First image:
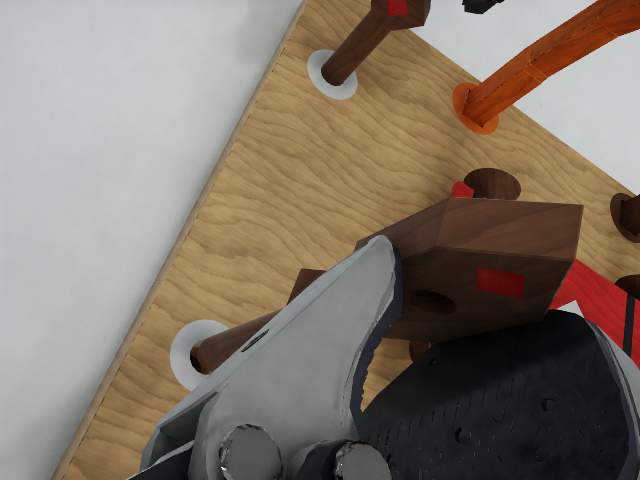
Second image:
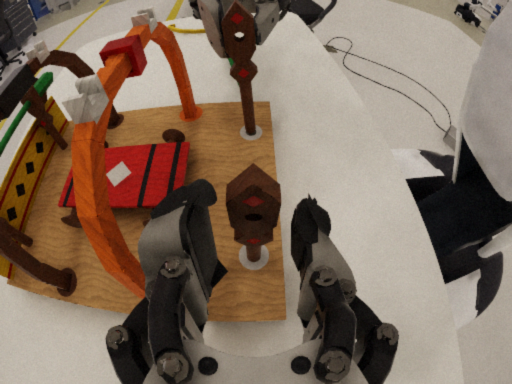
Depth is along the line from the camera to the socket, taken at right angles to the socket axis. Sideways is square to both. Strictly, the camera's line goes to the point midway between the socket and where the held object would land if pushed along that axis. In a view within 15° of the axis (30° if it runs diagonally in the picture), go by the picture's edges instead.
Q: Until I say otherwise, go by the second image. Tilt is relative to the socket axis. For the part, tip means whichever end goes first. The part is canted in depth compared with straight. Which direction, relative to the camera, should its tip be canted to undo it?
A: Away from the camera
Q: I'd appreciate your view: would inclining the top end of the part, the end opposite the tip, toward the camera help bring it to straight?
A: Yes
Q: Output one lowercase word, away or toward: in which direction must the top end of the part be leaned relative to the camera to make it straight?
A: toward
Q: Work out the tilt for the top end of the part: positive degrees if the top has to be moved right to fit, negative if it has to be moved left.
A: +4°
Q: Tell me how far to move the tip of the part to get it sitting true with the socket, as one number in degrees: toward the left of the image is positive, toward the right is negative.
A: 4°
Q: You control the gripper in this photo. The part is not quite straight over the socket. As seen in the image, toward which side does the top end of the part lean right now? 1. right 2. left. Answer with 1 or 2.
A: 2
